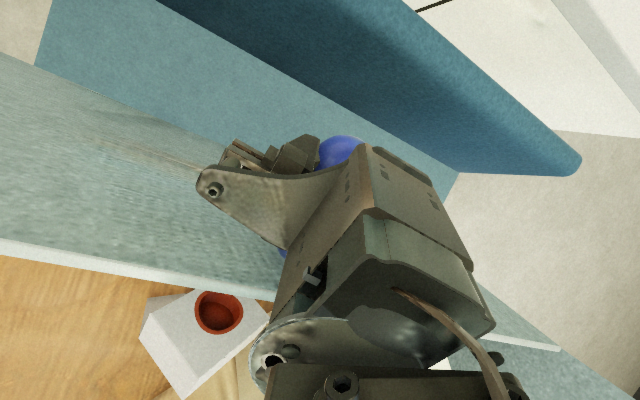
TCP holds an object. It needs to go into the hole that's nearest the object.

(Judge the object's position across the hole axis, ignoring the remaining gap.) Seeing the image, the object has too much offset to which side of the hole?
The right
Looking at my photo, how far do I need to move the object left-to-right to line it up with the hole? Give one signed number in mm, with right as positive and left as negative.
-14.6 mm
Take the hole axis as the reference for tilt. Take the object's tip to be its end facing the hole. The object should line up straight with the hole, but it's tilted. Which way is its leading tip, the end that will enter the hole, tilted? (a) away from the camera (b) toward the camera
b
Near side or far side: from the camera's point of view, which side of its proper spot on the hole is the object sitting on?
Near side
